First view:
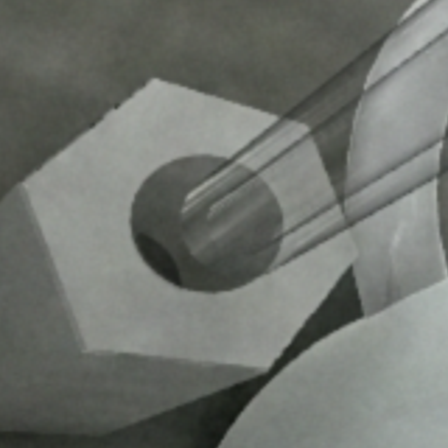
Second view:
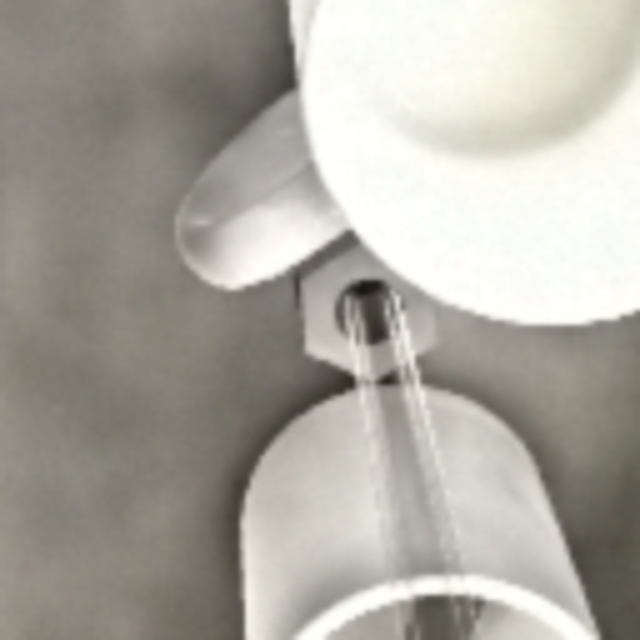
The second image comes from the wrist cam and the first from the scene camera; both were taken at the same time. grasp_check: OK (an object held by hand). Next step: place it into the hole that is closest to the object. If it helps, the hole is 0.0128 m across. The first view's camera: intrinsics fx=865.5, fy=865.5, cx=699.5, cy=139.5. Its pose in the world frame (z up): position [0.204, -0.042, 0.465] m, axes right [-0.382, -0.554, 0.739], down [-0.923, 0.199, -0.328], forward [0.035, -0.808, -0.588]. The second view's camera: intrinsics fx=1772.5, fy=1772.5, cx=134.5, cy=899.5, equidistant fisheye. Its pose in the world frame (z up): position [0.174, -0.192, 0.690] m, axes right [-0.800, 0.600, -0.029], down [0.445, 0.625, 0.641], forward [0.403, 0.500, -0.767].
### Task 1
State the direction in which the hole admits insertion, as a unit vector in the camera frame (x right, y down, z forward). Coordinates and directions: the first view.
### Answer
[-0.74, 0.33, 0.59]

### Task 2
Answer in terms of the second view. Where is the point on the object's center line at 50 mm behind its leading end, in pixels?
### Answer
(396, 421)

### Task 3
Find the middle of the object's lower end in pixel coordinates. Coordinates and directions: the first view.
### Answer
(242, 223)

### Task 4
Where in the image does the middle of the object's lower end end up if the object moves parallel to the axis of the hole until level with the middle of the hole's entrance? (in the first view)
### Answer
(232, 229)

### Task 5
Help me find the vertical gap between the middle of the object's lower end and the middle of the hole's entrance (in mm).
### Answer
2 mm

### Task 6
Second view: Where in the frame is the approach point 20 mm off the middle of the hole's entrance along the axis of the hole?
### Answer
(379, 353)

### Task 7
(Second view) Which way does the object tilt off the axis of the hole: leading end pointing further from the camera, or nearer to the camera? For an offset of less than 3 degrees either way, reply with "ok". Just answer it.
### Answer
ok

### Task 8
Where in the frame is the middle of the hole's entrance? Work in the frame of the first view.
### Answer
(211, 222)

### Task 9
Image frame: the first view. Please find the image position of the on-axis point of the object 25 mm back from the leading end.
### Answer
(385, 127)

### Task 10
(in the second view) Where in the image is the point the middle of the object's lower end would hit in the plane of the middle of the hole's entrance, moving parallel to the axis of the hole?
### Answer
(370, 302)

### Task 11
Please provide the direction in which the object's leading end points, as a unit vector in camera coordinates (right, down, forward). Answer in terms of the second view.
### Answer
[0.04, -0.65, 0.76]

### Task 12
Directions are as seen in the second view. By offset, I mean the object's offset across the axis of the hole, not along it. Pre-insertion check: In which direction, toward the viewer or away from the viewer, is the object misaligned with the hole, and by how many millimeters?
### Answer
Toward the viewer, 2 mm

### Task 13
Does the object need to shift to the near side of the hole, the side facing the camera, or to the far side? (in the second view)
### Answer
far

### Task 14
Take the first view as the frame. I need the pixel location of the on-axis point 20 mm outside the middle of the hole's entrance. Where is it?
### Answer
(317, 151)

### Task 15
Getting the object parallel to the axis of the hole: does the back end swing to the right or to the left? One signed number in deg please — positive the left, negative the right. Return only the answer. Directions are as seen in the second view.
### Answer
-1

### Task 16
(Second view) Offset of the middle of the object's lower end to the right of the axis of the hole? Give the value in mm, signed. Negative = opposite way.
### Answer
1

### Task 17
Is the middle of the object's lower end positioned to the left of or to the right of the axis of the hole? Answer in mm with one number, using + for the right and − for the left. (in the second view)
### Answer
1

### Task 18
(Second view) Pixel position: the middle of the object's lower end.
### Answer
(371, 306)

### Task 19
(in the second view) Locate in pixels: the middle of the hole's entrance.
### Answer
(369, 312)

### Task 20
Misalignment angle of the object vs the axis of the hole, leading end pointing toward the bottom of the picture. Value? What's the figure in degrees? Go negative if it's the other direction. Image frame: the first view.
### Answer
1
